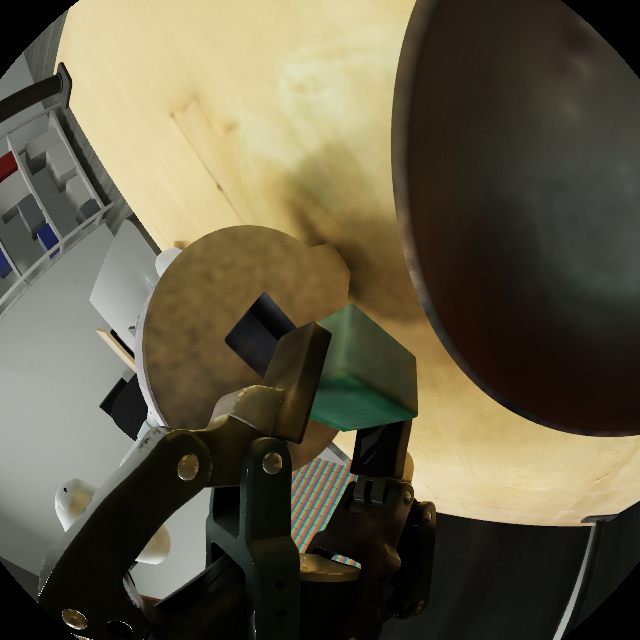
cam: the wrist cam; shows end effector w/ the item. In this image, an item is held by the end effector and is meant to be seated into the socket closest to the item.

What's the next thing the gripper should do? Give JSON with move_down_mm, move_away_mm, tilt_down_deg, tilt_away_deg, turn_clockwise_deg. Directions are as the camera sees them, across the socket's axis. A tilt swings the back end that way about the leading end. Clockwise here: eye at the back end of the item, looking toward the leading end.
{"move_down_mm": -17.4, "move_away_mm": -6.5, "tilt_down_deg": 15, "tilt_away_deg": -1, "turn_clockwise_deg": 12}
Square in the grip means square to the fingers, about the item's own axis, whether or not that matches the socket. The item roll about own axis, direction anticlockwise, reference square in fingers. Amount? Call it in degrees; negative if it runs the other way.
+2
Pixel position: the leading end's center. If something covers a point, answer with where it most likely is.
[313, 389]
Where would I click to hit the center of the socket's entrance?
[278, 349]
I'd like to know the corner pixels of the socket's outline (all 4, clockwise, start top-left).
[264, 290], [321, 355], [293, 405], [223, 340]
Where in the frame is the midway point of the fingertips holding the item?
[352, 360]
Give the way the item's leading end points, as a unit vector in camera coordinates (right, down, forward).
[-0.68, 0.39, 0.62]
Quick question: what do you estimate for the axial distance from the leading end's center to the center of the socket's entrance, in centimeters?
1.5
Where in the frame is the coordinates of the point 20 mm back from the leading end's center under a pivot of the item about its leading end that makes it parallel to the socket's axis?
[351, 391]
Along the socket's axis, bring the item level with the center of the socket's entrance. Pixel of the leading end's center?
[290, 388]
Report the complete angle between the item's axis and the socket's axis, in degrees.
15
